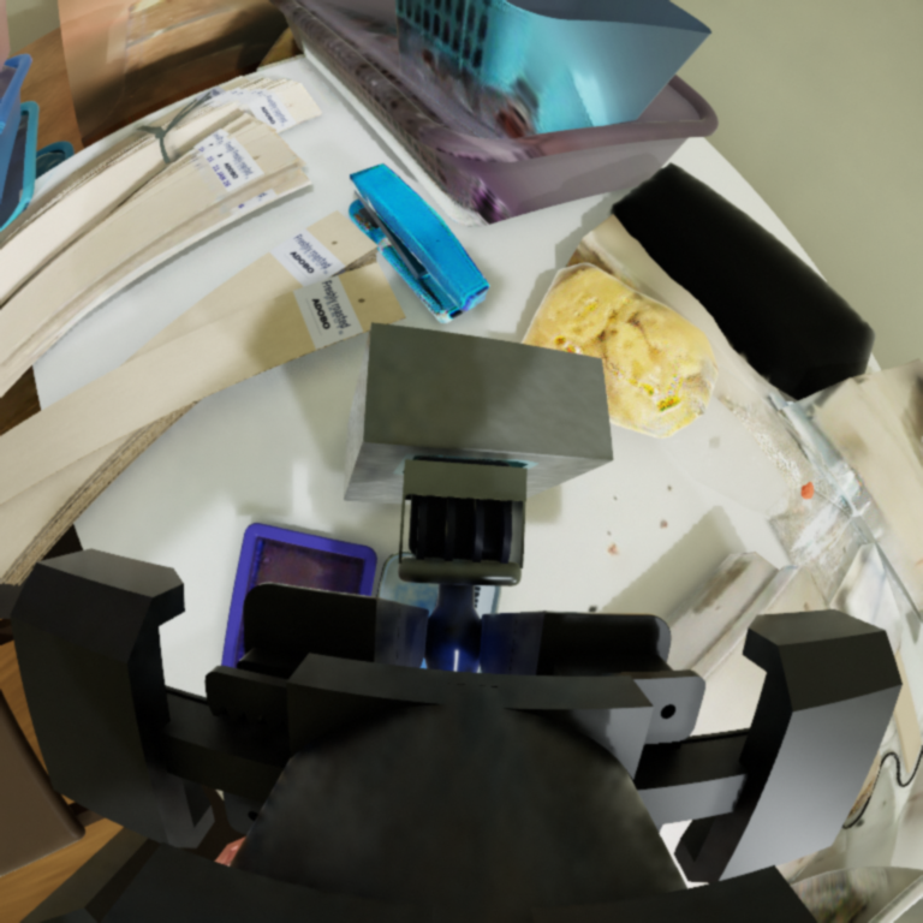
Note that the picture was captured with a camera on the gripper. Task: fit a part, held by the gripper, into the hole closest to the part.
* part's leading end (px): (462, 460)
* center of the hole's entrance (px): (463, 468)
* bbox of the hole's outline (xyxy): [401, 454, 531, 480]
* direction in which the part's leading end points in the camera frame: [0.05, -0.98, 0.17]
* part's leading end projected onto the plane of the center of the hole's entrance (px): (462, 453)
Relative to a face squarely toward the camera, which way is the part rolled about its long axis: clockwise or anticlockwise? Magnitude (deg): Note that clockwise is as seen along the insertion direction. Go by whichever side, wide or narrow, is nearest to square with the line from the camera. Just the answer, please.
clockwise, 7°
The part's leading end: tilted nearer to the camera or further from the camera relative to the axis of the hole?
nearer
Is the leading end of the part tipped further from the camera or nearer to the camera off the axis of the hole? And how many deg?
nearer, 5°
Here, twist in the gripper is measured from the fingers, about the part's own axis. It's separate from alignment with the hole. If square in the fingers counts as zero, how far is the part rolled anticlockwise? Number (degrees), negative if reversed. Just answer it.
-6
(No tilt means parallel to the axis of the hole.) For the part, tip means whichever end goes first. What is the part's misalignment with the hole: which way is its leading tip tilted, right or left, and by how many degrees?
Right, 3 degrees
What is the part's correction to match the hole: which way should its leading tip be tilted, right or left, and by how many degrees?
Left, 3 degrees
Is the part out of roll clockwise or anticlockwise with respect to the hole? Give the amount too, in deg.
anticlockwise, 10°
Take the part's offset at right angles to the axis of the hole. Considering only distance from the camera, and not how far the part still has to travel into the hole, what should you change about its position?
Move it farther from the camera
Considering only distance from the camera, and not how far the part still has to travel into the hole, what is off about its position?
It is too close to the camera
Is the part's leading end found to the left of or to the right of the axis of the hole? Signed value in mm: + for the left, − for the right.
+0.1
